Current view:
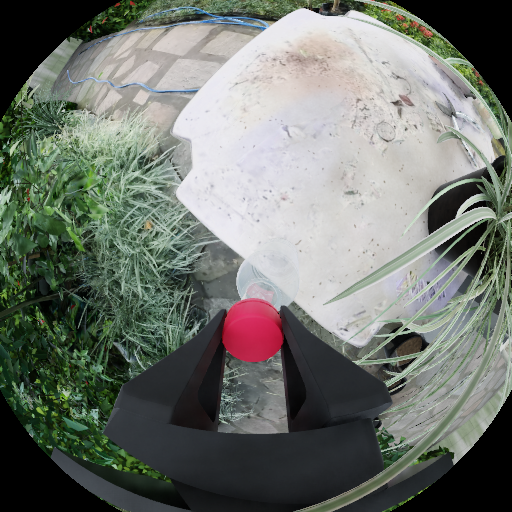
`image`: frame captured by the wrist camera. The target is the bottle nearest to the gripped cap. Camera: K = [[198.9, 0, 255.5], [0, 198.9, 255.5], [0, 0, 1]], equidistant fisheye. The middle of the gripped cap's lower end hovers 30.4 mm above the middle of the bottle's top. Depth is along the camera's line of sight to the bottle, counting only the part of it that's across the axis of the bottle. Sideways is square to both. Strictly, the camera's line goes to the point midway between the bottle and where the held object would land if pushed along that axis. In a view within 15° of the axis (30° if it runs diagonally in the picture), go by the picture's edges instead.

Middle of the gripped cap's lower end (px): (253, 322)
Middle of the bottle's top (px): (257, 306)
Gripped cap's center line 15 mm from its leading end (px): (252, 337)
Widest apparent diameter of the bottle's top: 34 px
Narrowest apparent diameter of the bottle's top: 30 px
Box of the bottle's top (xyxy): [240, 290, 274, 321]
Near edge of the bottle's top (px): (263, 291)
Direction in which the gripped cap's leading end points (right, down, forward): [0.00, -0.21, 0.98]
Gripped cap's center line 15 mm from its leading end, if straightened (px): (247, 336)
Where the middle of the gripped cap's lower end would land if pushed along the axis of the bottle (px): (262, 301)
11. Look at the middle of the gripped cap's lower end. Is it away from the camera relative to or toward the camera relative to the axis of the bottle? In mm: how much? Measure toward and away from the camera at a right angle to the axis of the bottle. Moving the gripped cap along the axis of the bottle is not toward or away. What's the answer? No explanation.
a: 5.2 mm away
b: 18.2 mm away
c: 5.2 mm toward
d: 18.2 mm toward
c
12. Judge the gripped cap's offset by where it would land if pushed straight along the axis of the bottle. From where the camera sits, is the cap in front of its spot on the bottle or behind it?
in front
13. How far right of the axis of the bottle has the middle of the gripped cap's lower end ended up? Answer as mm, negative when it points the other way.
+1.9
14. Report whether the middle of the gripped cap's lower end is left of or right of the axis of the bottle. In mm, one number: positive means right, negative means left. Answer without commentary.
+1.9
